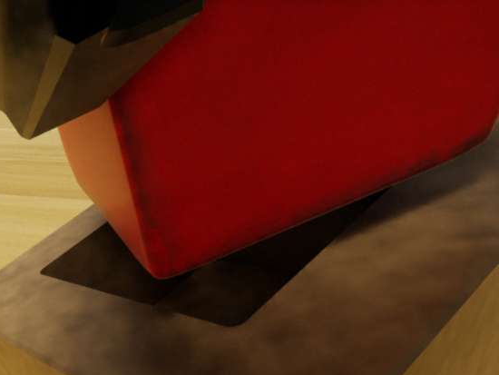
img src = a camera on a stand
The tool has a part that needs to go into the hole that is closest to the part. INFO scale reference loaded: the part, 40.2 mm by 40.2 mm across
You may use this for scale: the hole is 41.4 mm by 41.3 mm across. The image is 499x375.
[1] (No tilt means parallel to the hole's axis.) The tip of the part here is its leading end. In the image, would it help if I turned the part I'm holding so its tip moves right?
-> Yes
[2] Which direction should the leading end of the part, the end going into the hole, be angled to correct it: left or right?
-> right
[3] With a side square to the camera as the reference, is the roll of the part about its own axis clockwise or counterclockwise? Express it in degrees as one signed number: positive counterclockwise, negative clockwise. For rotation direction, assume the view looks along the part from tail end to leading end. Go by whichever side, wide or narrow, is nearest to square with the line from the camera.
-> 26
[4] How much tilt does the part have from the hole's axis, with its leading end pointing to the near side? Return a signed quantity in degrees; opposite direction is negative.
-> -5
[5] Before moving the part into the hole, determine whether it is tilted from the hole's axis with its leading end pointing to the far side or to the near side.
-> Far side
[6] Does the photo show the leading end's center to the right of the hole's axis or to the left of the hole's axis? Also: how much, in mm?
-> Right, 5.4 mm
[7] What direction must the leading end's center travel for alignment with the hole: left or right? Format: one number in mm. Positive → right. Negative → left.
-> -5.4
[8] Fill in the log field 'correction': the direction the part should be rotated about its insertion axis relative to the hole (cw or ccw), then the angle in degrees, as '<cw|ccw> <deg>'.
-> ccw 26
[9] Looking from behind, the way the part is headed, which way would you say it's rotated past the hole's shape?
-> Clockwise.
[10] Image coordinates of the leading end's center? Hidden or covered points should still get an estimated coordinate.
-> (233, 168)
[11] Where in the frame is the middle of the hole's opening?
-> (204, 221)
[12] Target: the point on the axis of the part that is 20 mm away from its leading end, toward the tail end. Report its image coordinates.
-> (218, 12)
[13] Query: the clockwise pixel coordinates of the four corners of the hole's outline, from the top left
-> (36, 273), (187, 163), (427, 152), (236, 329)
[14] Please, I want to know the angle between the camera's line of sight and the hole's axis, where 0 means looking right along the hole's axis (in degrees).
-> 65°
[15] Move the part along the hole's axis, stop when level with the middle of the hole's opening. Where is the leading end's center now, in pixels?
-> (241, 209)
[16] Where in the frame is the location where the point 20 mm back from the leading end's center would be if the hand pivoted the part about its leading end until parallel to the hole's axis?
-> (205, 15)
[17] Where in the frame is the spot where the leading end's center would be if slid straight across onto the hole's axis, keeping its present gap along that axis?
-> (195, 181)
